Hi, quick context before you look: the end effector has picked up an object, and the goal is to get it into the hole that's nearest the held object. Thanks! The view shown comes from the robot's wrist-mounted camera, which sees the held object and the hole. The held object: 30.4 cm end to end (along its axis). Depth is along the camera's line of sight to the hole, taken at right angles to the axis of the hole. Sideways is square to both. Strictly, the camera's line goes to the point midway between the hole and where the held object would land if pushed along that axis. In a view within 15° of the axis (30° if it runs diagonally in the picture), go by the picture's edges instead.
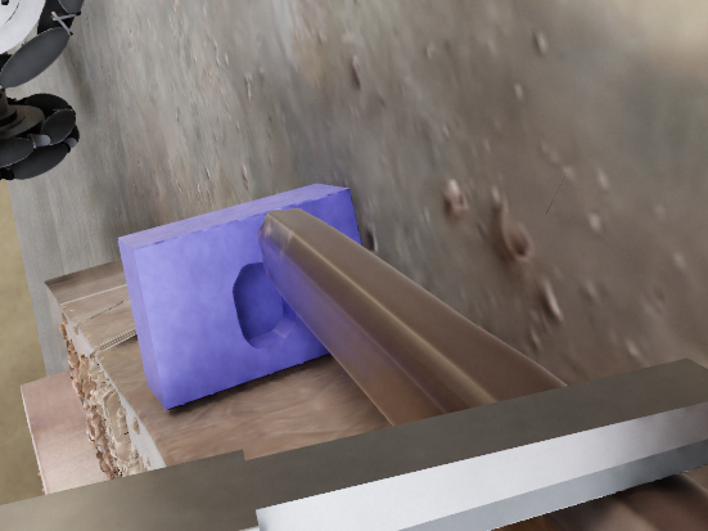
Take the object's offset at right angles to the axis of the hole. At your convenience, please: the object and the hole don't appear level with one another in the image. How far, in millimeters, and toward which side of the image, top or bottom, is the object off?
Toward the top, 21.6 mm

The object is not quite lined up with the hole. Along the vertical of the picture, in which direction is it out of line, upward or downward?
Upward

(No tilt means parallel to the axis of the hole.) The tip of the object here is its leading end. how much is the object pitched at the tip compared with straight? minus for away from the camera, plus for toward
-8°

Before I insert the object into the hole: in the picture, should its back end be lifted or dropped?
Lifted

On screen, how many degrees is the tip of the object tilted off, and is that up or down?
6°, up

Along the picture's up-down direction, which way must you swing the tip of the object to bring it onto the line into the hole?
Downward
